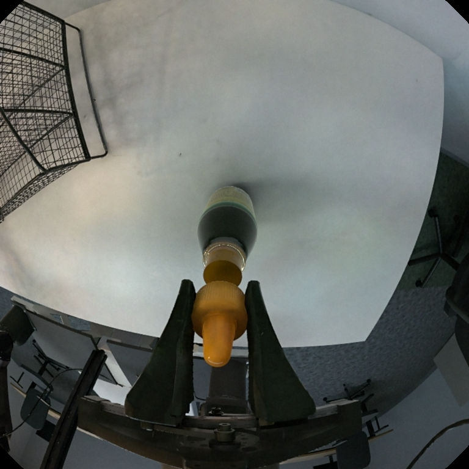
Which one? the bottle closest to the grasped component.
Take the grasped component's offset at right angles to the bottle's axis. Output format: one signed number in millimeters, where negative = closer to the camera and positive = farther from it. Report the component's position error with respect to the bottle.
6.1

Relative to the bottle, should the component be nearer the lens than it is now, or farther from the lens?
Nearer

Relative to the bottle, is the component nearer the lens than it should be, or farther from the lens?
Farther

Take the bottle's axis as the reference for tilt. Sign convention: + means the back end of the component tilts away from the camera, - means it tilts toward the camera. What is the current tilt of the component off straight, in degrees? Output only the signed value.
-10

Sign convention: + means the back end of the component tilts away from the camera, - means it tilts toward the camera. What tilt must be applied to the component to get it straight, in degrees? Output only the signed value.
+10
